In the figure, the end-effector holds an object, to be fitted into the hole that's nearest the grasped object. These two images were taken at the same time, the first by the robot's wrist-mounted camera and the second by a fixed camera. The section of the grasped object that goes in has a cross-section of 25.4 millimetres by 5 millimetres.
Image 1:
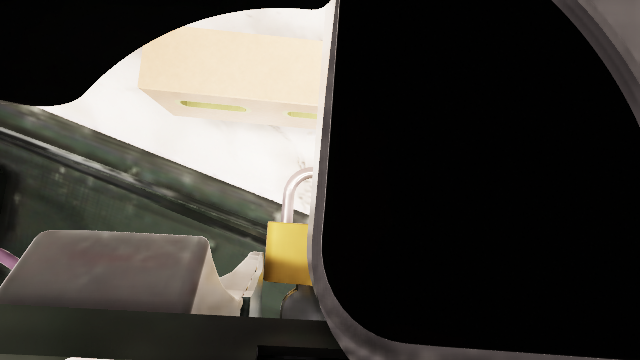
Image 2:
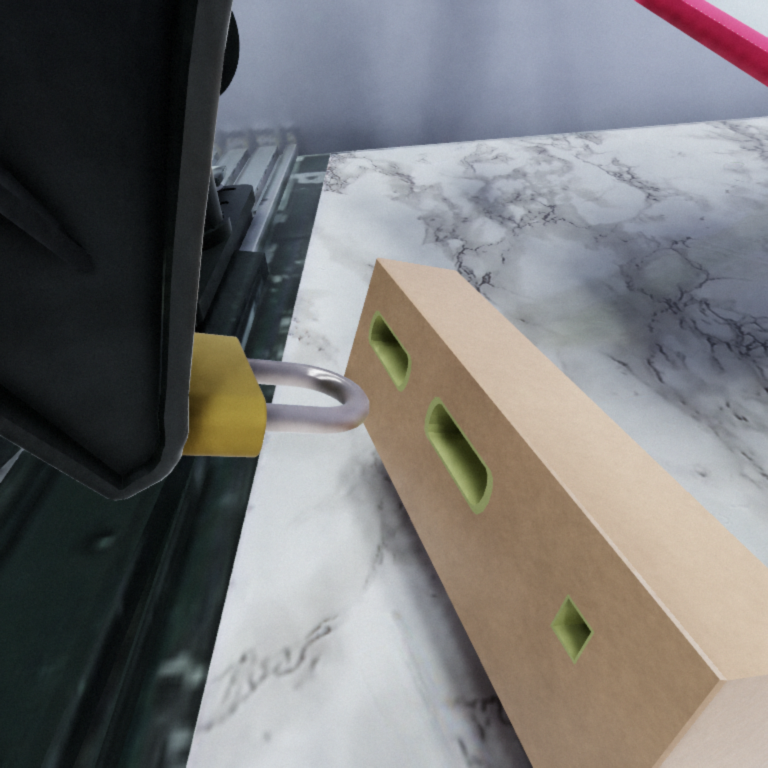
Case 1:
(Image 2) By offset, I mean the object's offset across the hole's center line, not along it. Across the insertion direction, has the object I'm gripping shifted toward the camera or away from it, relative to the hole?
It has shifted toward the camera.

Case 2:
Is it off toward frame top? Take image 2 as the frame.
Yes

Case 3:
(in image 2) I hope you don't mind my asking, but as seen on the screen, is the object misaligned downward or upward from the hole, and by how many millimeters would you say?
Upward, 9.8 mm

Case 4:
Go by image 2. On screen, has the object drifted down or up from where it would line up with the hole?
Up

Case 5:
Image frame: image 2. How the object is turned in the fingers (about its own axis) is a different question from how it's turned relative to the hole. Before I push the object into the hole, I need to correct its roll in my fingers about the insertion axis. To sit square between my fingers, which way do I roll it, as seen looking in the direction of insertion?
Clockwise

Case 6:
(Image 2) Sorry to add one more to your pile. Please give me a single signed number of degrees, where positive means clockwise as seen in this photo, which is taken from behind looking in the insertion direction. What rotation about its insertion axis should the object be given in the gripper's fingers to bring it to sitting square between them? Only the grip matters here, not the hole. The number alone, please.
7

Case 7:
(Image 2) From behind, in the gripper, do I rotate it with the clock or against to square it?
with

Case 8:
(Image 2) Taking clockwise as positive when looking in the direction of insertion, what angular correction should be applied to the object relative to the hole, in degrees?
7°

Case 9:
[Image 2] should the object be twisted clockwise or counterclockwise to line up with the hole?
clockwise
